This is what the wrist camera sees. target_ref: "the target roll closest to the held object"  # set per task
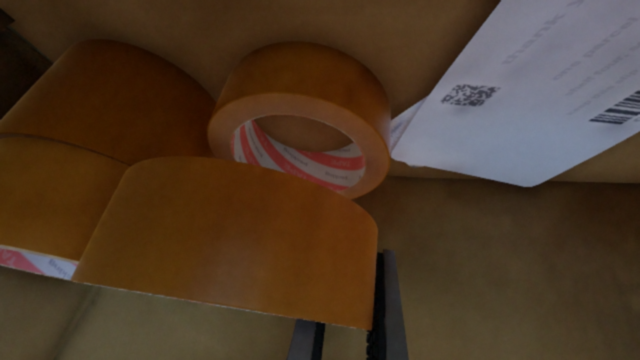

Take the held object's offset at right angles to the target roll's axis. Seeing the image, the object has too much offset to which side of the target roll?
The left
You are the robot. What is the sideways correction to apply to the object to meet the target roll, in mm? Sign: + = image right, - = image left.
+12.9 mm
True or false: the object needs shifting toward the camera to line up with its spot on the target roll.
False
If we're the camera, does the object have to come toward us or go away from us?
away from us
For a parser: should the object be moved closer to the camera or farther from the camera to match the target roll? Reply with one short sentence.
It should be moved farther from the camera.
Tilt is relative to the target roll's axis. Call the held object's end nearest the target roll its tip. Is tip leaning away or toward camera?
toward
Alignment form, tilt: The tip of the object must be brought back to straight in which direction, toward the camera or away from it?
The tip must be brought back 4° away from the camera.
